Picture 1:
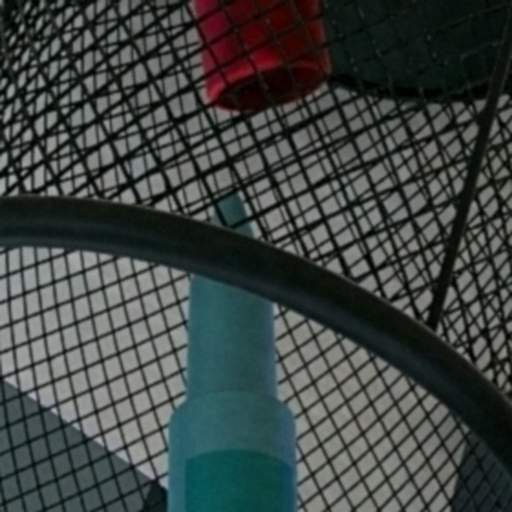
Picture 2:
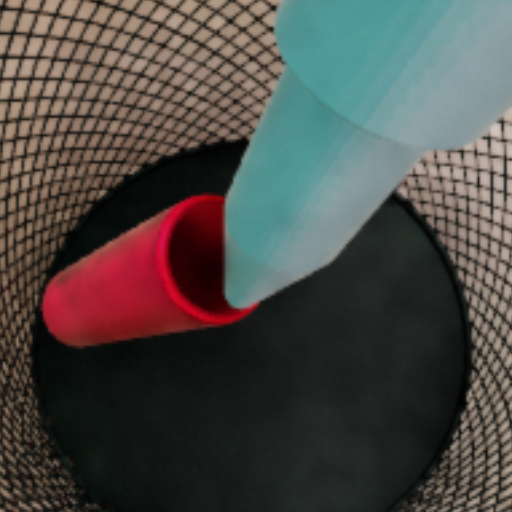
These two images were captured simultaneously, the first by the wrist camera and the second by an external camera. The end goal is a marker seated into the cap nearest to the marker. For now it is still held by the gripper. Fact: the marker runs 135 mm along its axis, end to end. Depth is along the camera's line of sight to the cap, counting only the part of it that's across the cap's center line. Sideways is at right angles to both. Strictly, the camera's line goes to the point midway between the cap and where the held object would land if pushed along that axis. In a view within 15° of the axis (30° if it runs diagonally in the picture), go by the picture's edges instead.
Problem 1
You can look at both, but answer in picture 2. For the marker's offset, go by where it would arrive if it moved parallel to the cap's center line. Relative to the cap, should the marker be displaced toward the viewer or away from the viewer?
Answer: Away from the viewer
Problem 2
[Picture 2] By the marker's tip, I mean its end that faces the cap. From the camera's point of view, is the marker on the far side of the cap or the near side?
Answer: The near side
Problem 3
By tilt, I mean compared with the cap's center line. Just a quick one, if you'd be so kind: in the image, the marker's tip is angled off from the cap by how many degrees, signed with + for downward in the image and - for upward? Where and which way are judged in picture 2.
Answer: +24°
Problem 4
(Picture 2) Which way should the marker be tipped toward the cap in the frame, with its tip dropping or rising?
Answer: rising
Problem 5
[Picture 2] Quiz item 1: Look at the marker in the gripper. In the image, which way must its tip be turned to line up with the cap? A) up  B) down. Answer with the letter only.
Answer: A
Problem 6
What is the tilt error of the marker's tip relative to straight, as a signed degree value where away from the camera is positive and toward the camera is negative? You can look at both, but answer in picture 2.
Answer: +11°
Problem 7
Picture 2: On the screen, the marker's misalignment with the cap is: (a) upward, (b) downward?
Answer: (b) downward
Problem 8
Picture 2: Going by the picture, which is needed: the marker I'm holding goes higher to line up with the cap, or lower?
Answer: higher
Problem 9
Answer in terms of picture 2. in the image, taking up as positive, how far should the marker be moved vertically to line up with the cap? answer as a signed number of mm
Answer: +5 mm
